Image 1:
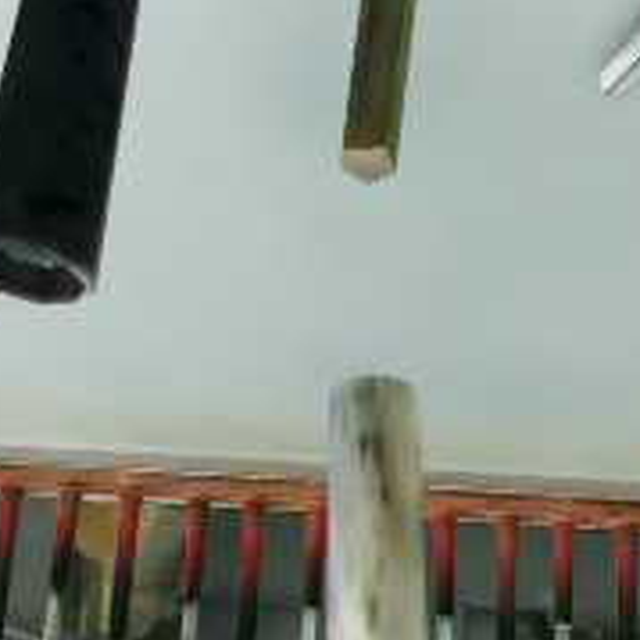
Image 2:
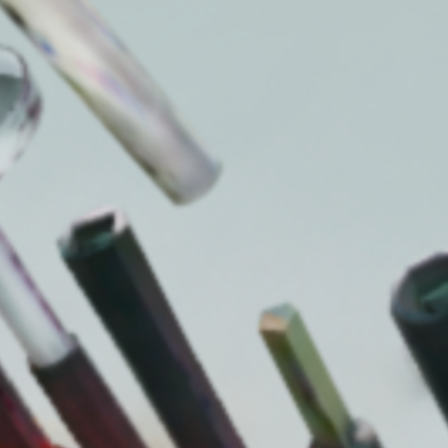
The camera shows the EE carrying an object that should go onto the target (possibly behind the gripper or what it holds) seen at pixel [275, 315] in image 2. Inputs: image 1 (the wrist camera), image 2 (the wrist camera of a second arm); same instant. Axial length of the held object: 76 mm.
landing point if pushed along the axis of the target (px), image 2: (263, 311)
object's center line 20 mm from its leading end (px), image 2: (134, 109)
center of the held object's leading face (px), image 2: (195, 181)

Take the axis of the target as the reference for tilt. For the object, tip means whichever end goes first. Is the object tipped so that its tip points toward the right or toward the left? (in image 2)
Its tip points toward the right.

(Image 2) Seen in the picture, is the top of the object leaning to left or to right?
left
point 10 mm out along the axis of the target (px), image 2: (256, 280)
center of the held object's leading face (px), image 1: (373, 400)

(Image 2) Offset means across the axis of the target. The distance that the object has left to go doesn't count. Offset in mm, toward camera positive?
-3 mm
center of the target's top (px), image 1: (368, 167)
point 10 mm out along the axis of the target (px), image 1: (362, 231)
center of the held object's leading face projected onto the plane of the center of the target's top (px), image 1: (392, 170)
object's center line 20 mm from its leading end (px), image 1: (375, 534)
